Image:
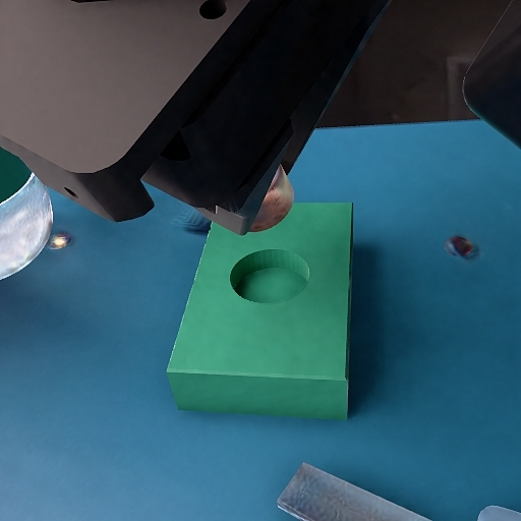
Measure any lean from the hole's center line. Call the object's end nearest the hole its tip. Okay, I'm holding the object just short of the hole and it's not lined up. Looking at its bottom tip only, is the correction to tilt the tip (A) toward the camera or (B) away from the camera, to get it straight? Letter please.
A
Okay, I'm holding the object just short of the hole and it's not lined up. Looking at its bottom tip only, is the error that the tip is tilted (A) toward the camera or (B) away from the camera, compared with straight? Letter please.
B
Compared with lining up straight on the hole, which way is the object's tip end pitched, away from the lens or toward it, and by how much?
Away from the lens, 14.2°
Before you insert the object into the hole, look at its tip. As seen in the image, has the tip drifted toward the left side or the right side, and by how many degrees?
The right side, 14.6 degrees
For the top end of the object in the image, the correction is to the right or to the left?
right
